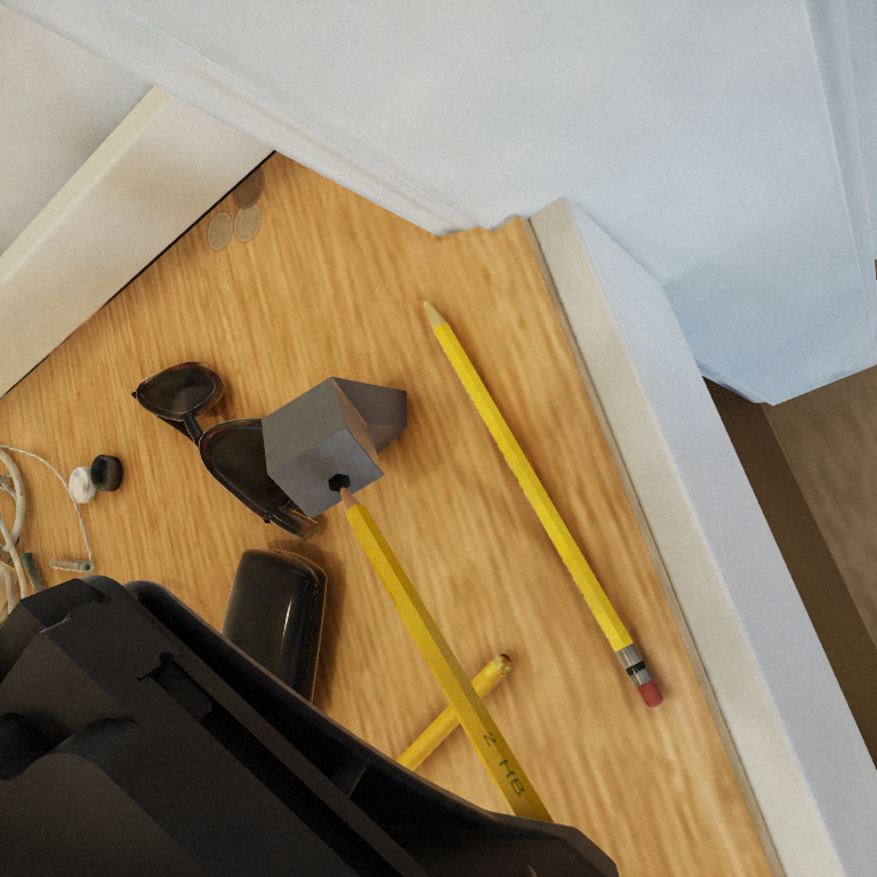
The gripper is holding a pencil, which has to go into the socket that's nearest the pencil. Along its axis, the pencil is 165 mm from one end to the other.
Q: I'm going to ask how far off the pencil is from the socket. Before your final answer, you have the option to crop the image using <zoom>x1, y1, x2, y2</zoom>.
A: <zoom>290, 460, 410, 580</zoom>
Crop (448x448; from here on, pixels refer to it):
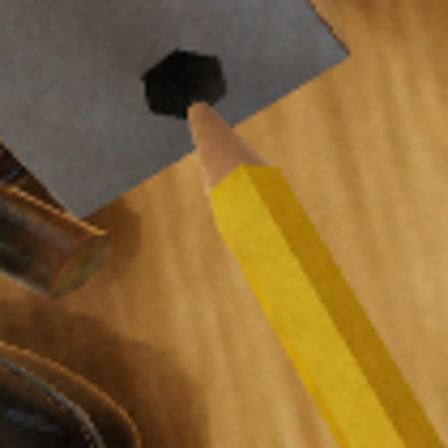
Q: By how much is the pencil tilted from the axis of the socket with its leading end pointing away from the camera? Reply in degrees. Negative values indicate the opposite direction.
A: -4.3
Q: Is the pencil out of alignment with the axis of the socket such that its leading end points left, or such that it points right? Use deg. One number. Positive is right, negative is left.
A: -10.7
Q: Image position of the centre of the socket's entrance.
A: (184, 85)
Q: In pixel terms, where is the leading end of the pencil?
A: (191, 98)
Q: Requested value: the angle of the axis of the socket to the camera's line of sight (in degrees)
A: 37.6
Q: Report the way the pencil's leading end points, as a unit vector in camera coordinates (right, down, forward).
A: [-0.44, -0.54, 0.71]
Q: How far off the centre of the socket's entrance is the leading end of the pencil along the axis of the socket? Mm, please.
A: 2.2 mm
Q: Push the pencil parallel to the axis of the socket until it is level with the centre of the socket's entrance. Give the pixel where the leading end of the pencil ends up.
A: (187, 84)
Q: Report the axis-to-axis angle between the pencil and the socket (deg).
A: 11.5
